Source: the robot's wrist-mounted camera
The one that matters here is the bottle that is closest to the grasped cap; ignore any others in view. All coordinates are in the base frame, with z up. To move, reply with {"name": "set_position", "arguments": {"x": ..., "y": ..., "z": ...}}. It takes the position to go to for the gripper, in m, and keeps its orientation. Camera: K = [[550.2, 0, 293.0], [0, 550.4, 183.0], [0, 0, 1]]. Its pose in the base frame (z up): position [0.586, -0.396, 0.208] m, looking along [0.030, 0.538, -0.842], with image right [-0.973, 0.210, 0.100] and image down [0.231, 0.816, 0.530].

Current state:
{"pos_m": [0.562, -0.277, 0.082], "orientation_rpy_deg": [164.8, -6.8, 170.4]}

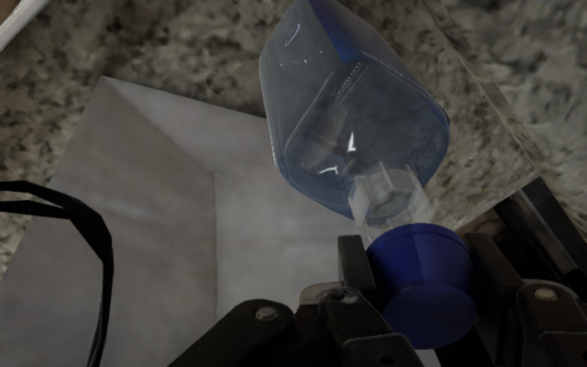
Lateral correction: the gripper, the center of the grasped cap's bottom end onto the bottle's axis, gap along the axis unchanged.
{"name": "set_position", "arguments": {"x": 0.561, "y": -0.276, "z": 0.082}}
